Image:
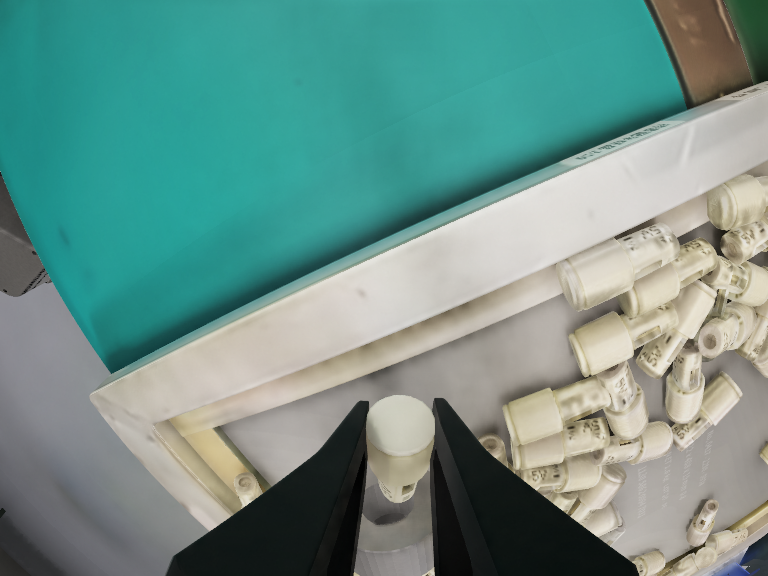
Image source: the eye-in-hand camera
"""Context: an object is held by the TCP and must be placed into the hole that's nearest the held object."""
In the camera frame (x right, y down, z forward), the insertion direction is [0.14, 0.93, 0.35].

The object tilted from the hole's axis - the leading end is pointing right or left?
left

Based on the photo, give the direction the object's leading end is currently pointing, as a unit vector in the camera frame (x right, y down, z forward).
[0.00, 0.77, 0.63]

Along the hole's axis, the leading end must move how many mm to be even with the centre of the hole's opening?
14.7 mm

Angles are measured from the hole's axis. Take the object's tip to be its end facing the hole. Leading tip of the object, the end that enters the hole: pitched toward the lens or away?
Away

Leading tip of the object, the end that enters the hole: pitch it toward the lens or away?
Toward the lens

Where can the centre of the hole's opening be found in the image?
(385, 502)

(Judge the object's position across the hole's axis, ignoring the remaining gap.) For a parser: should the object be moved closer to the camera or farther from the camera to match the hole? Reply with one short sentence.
It should be moved farther from the camera.

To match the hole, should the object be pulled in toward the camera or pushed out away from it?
Pushed out

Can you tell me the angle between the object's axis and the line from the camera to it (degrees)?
22 degrees

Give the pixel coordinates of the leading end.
(396, 485)

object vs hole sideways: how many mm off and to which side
5.2 mm, right

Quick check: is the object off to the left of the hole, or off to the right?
It's off to the right.
